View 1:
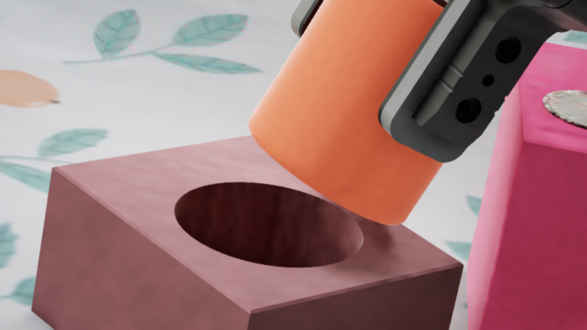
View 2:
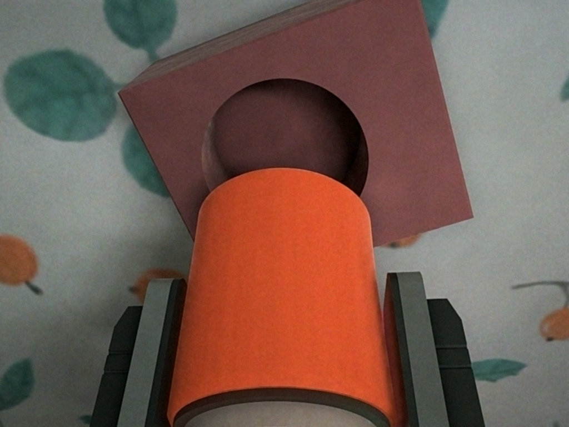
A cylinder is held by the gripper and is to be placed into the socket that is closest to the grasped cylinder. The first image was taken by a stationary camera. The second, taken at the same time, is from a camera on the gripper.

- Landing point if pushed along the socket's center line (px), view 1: (314, 223)
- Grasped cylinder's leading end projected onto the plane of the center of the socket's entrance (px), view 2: (286, 203)
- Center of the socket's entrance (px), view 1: (269, 223)
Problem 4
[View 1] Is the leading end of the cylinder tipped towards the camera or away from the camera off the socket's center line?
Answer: Towards
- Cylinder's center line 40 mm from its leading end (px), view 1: (417, 34)
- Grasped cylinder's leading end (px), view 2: (284, 225)
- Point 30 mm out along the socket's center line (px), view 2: (281, 214)
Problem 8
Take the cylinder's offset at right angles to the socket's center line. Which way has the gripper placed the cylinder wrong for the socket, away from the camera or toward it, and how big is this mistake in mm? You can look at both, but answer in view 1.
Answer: Away from the camera, 5.0 mm.
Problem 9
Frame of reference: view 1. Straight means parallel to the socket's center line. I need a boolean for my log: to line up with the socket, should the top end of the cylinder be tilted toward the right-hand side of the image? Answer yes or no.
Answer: no
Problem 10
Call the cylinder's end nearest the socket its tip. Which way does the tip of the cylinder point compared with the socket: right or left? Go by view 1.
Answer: Left
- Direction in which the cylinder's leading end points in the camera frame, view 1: [-0.54, 0.82, 0.21]
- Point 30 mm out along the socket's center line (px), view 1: (291, 108)
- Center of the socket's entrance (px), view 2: (285, 164)
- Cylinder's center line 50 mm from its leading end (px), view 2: (279, 424)
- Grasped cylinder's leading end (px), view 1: (324, 174)
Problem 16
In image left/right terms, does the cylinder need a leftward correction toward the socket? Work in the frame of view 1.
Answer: Yes
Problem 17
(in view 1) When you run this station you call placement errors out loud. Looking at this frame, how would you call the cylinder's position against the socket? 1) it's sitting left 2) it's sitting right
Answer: 2
